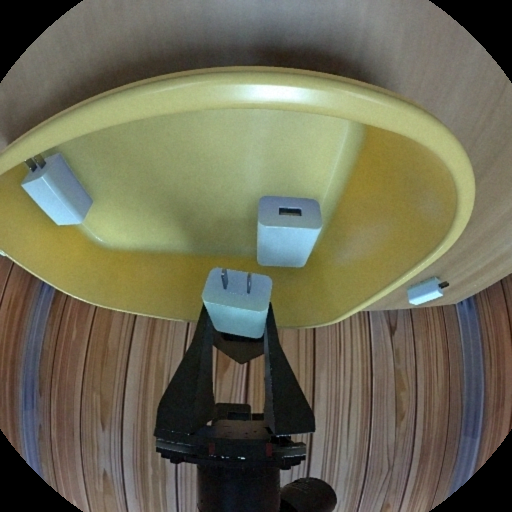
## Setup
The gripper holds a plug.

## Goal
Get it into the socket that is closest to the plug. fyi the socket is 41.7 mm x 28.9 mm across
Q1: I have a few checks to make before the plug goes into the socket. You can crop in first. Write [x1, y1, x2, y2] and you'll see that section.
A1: [180, 230, 320, 370]
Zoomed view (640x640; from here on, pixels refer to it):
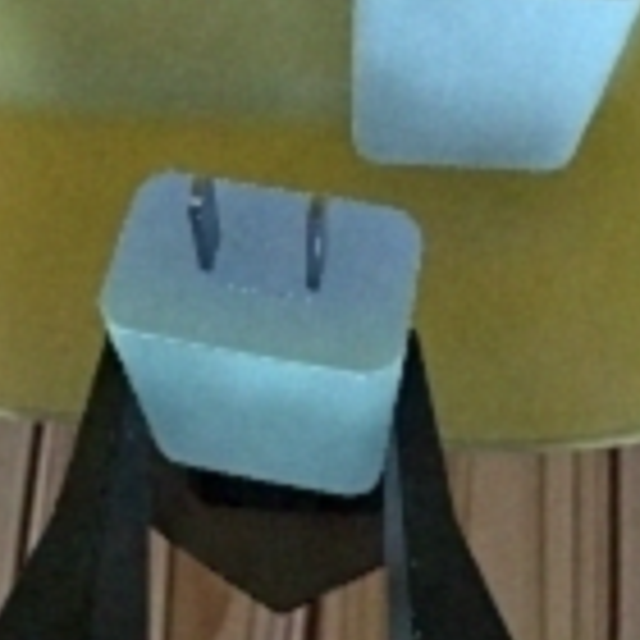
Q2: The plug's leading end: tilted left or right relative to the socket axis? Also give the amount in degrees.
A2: Left, 1°
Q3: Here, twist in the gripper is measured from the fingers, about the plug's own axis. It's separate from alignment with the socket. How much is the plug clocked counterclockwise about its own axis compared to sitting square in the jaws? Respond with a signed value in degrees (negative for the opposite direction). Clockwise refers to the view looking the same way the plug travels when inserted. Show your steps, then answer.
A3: Across its leading end, its midline runs from (168, 392) to (387, 433)
Square in the fingers, that would run from (165, 409) to (389, 414)
So it's rolled about 10° clockwise
=> -10
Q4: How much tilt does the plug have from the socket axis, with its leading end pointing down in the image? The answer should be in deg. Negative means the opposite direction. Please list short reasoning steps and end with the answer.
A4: Leading end at (276, 413)
50 mm back along its center line: (261, 257)
If it were straight, that would be at (247, 329)
The difference has a component of 75.1 px up in the image
At about 8.44 px/mm, that's 75.1 / 8.44 = 8.9 mm
Its rear end leans asin(8.9 / 50) = 10° that way, so its leading end points down in the image
=> 10
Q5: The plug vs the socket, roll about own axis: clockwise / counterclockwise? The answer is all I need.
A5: Clockwise
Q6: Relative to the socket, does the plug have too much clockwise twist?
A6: Yes.
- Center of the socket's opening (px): (291, 442)
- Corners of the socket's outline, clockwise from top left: (196, 367), (396, 379), (390, 516), (183, 503)
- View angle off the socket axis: 9°
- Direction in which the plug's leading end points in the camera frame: [-0.03, 0.62, 0.78]
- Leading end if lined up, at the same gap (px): (276, 398)
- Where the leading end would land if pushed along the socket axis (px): (291, 453)
